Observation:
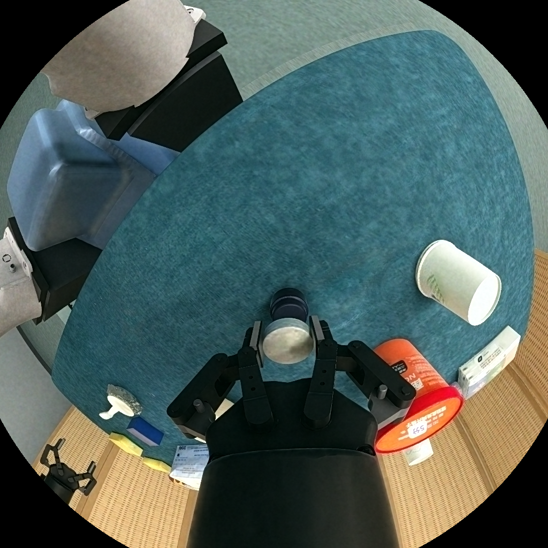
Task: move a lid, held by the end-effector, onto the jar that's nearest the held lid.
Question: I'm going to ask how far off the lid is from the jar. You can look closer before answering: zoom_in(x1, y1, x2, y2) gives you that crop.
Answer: zoom_in(250, 250, 370, 370)
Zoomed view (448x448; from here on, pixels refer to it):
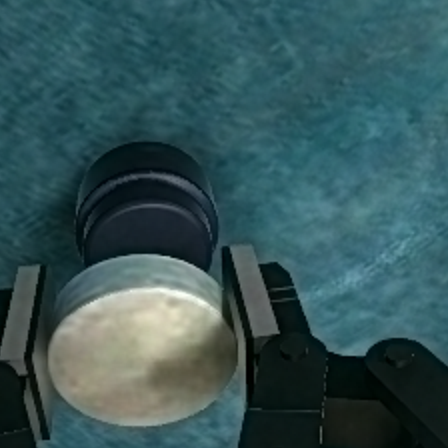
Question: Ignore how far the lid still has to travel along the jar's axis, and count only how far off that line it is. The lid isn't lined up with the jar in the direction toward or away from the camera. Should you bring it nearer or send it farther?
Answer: Farther
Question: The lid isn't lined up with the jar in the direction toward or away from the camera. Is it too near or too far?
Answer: Too near
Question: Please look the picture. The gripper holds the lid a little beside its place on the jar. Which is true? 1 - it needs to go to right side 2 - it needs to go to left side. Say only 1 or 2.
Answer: 1
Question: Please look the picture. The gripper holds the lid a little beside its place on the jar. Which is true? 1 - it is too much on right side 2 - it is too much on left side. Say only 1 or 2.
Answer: 2
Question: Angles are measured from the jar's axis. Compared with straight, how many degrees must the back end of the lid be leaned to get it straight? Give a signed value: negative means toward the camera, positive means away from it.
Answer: -3°
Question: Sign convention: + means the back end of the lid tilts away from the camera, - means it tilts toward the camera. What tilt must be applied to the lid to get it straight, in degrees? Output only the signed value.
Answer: -3
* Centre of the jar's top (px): x=148, y=258
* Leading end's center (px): x=140, y=325
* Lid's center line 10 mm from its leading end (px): x=142, y=356
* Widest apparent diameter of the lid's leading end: 182 px
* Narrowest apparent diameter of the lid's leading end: 136 px
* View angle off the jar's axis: 33 deg
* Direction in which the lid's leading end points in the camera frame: [0.02, -0.41, 0.91]
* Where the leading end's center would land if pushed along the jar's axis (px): x=138, y=241
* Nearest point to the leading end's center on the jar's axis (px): x=151, y=344
